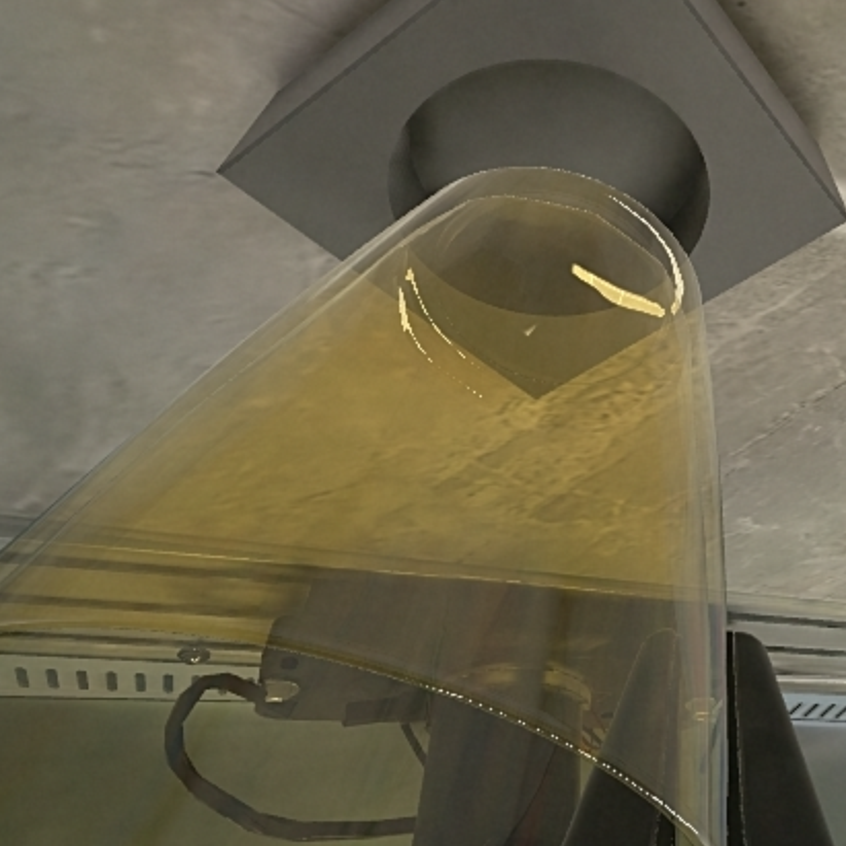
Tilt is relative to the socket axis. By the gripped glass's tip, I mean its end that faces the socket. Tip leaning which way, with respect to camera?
Away from the camera.
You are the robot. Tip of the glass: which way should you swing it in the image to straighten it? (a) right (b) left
b
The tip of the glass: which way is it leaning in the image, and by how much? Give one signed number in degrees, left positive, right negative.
-12°
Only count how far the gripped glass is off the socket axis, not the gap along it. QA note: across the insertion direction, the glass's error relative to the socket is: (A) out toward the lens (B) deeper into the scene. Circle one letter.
B
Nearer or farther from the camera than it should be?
farther
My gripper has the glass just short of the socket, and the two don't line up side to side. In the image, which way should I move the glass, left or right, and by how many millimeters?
Left, 1.5 mm
